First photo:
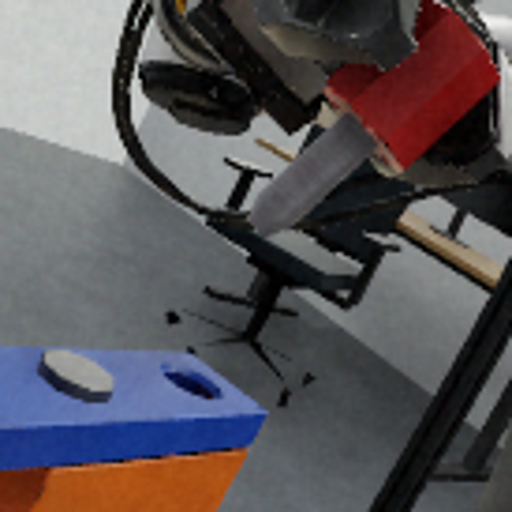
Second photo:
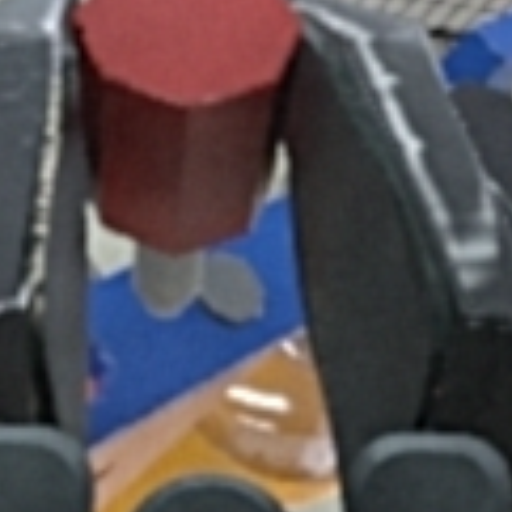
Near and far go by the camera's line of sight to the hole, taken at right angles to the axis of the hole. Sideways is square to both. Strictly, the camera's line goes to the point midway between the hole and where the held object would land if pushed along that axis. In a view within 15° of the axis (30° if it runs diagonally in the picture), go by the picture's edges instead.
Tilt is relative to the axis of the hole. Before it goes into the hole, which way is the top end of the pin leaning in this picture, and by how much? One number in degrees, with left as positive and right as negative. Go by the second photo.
19°

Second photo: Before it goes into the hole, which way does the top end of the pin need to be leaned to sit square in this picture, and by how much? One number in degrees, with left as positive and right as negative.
-19°

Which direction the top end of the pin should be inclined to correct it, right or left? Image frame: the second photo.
It should be inclined to the right.

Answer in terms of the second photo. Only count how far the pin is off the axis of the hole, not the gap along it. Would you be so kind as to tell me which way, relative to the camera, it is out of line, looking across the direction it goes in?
Toward the camera

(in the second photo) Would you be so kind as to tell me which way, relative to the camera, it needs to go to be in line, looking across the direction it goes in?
Away from the camera

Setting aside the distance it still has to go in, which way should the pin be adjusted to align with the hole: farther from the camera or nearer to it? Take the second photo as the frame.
Farther

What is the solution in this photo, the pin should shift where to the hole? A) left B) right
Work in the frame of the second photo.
A

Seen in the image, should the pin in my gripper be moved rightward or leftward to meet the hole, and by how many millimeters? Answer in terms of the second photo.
Leftward, 2.3 mm
